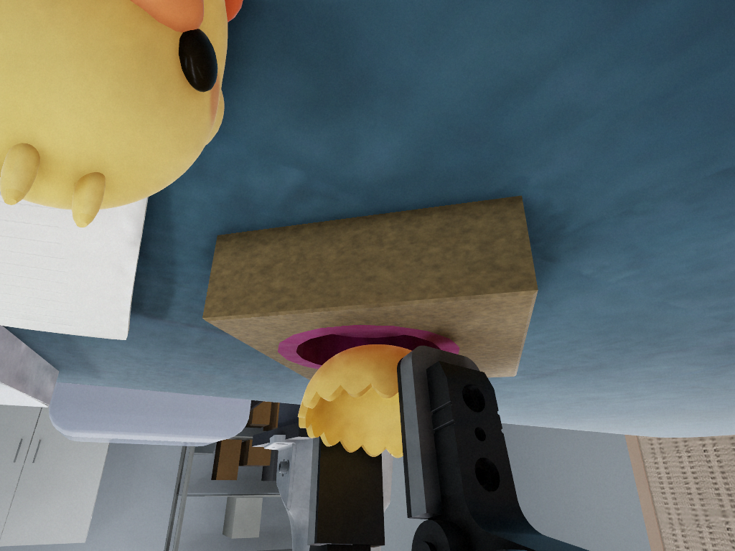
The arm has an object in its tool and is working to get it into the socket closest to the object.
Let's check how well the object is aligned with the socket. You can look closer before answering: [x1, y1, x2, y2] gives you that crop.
[270, 210, 550, 490]
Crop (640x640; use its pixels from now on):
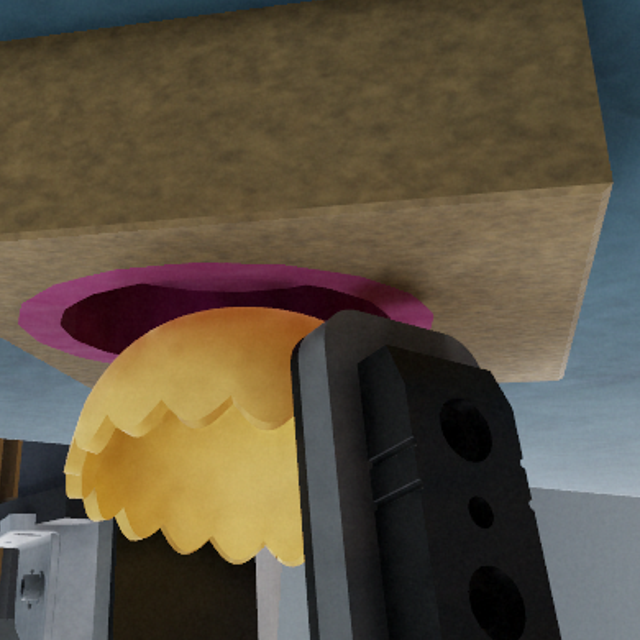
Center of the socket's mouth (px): [225, 328]
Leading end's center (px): [258, 355]
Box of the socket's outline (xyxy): [60, 278, 389, 366]
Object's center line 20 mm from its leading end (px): [249, 499]
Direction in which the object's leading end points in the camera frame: [0.08, -0.76, 0.65]
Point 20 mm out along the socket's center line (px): [224, 479]
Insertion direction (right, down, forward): [0.01, -0.90, 0.43]
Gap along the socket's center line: 4 mm
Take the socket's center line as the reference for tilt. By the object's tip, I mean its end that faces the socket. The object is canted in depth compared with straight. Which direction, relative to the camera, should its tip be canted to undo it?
Toward the camera
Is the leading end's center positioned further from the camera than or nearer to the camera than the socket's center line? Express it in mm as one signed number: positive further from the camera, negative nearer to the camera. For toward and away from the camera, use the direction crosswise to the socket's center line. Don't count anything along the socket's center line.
0
